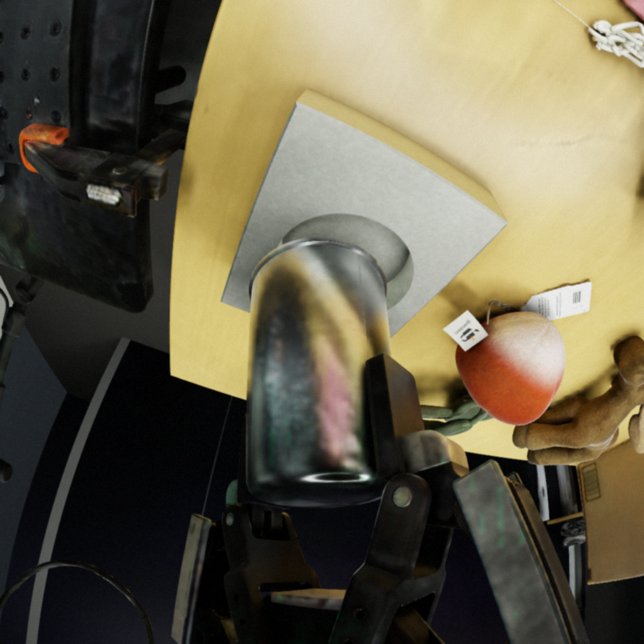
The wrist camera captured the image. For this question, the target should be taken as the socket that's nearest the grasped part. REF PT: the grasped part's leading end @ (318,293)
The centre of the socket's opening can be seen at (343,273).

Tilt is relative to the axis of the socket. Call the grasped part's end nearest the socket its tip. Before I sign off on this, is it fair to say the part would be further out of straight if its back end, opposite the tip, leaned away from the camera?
No
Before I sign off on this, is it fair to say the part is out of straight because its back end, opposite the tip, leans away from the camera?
No
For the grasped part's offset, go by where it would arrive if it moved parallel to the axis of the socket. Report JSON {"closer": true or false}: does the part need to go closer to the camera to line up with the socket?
{"closer": true}
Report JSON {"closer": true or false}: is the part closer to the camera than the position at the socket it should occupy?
{"closer": false}
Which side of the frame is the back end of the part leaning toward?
Right
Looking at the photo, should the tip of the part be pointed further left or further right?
It should be pointed further right.
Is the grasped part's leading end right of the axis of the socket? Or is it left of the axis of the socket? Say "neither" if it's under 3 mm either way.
Left
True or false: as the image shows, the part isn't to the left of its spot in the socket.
False
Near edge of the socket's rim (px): (353,214)
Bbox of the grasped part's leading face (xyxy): [249, 237, 386, 336]
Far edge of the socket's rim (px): (335,318)
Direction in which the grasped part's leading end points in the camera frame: [-0.03, -0.76, 0.65]
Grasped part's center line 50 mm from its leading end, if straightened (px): (301,388)
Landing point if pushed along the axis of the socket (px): (321,273)
